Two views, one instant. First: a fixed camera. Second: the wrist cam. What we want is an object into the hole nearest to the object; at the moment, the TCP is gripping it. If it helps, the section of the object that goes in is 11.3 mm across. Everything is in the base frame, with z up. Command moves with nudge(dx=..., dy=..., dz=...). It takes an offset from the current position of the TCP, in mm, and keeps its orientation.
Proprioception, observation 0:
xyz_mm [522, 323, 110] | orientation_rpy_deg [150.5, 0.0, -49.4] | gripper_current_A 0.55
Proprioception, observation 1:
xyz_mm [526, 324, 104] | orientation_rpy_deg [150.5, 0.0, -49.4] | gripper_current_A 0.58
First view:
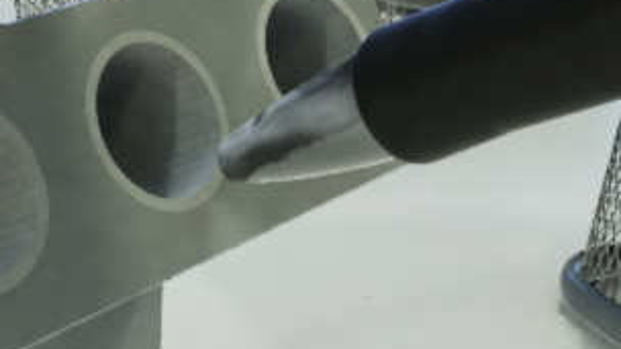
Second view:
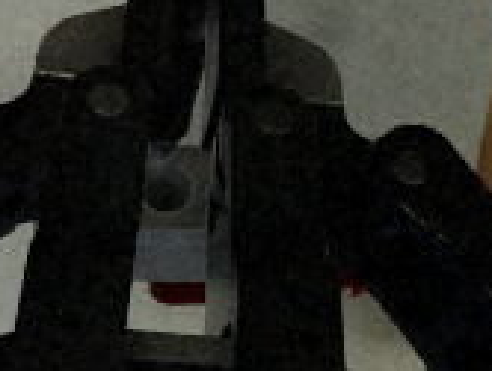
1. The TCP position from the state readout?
[526, 324, 104]
